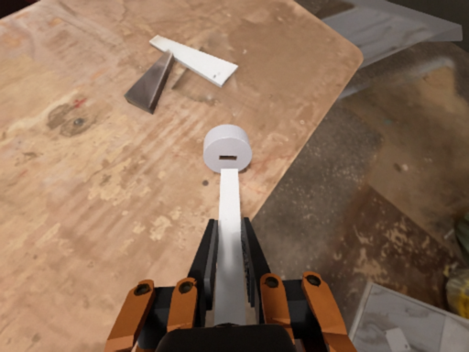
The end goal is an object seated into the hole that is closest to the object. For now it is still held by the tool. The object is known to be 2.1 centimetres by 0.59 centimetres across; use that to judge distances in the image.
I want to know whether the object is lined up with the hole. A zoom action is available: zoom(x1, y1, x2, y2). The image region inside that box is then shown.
zoom(190, 120, 290, 220)
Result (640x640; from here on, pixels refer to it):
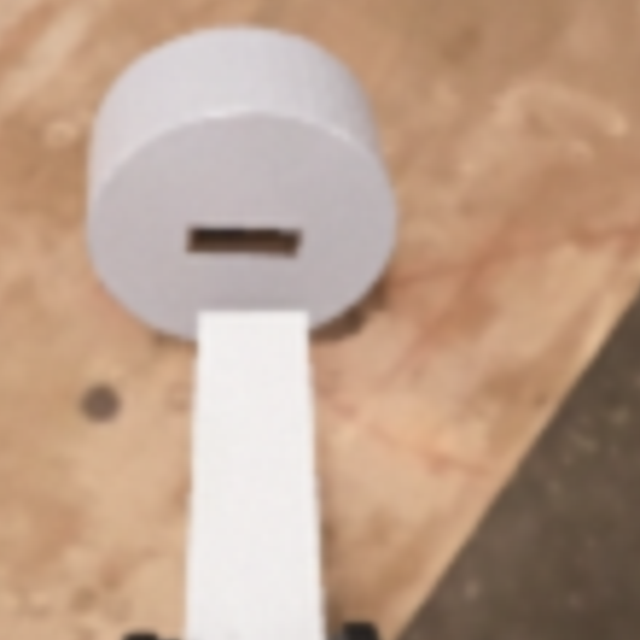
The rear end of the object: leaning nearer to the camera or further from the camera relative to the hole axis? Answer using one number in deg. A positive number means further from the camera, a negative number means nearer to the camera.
0
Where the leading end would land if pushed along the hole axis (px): (245, 239)
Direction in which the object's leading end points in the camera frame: [-0.02, -0.75, 0.66]
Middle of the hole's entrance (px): (244, 241)
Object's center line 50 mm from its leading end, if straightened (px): (274, 544)
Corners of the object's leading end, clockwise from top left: (199, 312), (306, 311), (305, 331), (200, 333)
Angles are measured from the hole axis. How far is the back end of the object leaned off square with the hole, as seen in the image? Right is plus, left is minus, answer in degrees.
-4°
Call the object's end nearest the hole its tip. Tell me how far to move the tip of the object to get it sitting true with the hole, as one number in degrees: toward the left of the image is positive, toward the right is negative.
4°
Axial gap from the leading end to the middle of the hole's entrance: 24.0 mm
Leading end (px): (253, 322)
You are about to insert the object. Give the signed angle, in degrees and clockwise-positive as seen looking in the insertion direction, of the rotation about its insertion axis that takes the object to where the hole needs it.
+8°
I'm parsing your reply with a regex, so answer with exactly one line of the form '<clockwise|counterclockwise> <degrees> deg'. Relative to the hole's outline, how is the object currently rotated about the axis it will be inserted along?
counterclockwise 8 deg
